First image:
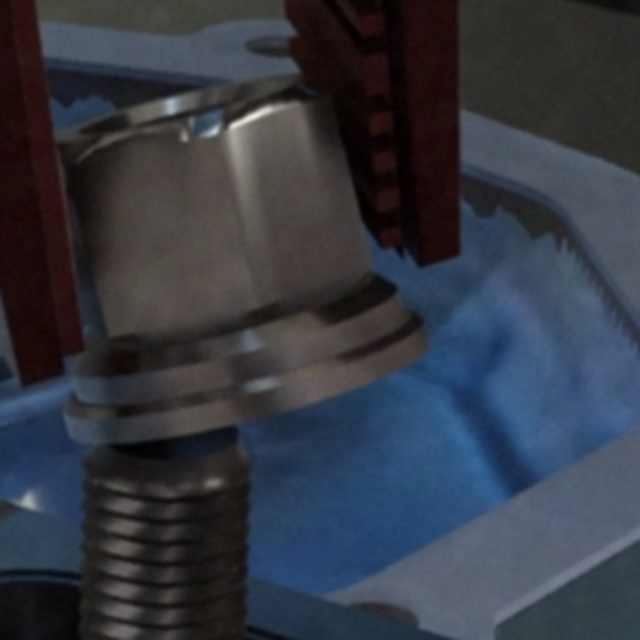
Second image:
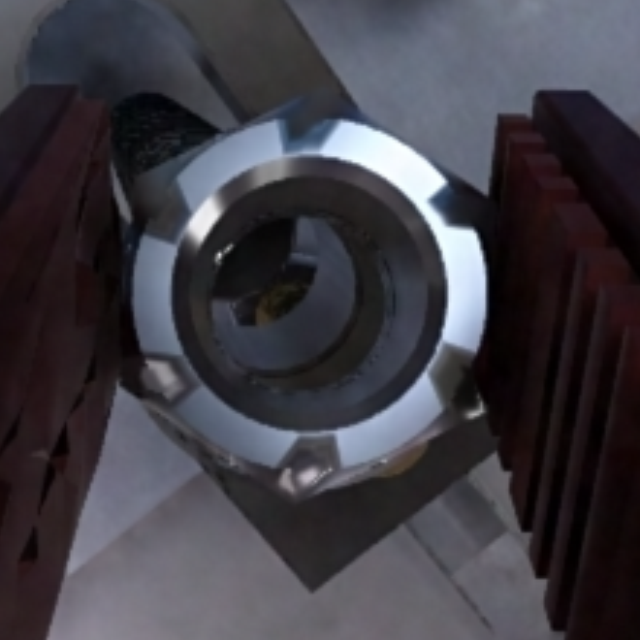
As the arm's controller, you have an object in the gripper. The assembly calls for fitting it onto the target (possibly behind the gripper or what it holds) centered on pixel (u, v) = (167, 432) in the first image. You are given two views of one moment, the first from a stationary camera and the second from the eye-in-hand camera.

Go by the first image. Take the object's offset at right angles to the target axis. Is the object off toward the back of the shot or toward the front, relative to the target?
Toward the front

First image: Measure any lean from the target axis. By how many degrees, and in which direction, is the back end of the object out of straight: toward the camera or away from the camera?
12°, away from the camera

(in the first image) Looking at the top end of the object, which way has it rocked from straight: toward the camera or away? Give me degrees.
Away from the camera, 12°

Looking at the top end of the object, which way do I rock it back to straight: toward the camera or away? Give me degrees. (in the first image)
Toward the camera, 12°

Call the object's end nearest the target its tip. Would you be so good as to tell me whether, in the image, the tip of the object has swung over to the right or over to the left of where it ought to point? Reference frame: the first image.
It has swung 16° over to the right.

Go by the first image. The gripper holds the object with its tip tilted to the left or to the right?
The tip is tilted to the right.

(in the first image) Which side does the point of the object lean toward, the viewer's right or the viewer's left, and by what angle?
The viewer's right, 16°

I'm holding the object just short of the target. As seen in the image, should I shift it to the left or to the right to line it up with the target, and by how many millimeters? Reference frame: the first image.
To the left, 7.0 mm
